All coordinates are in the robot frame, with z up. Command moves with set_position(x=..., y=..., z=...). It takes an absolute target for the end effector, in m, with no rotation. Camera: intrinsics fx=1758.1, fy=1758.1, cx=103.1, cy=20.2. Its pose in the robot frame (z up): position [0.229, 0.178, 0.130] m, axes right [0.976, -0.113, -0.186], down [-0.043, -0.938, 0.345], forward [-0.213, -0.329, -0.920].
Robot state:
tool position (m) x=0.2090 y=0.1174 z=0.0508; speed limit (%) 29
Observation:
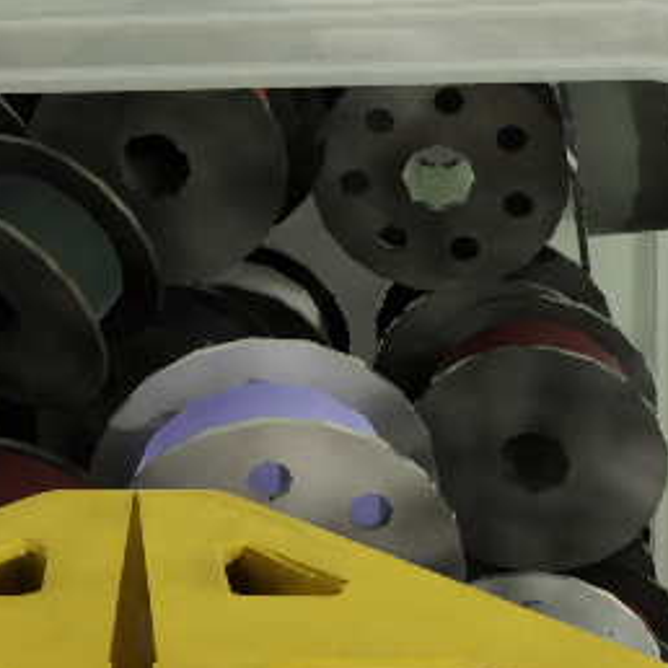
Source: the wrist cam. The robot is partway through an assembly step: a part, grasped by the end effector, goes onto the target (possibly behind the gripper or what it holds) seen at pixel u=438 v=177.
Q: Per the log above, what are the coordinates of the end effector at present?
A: x=0.2090 y=0.1174 z=0.0508

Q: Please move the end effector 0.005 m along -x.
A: set_position(x=0.2040, y=0.1174, z=0.0508)

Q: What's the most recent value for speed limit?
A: 29%

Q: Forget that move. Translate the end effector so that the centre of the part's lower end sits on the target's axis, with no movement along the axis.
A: set_position(x=0.2189, y=0.1173, z=0.0508)
